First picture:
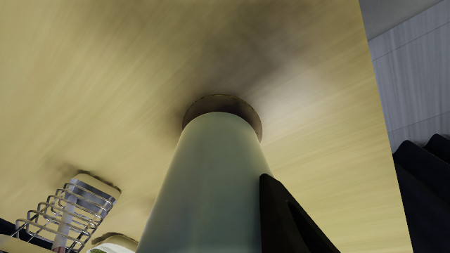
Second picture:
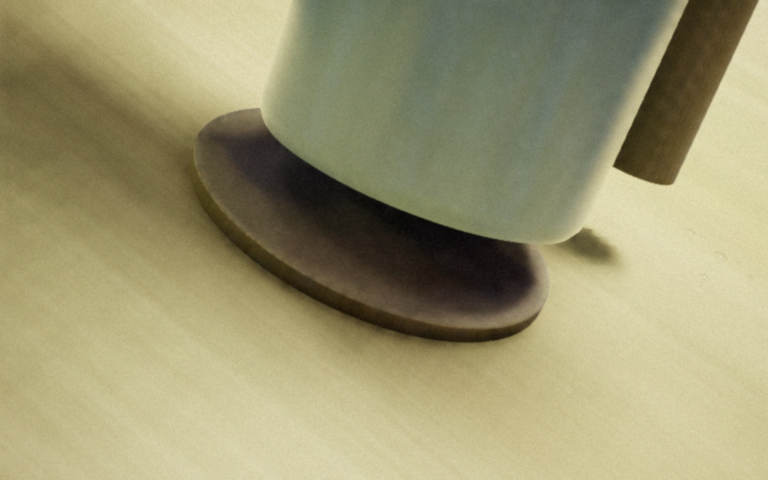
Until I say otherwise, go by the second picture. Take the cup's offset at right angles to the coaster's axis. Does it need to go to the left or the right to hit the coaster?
left

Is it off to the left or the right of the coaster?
right

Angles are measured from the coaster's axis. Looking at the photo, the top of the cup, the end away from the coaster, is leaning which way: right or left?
left

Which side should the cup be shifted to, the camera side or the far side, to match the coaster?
The camera side, 1.9 mm.

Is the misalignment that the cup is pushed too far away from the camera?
Yes

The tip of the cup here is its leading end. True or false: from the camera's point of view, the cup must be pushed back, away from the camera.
False

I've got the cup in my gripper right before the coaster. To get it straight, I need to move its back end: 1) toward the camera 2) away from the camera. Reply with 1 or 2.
1

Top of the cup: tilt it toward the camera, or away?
Toward

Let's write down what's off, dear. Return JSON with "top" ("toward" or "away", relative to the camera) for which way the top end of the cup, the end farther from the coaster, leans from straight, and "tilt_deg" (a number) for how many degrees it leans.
{"top": "away", "tilt_deg": 7.9}
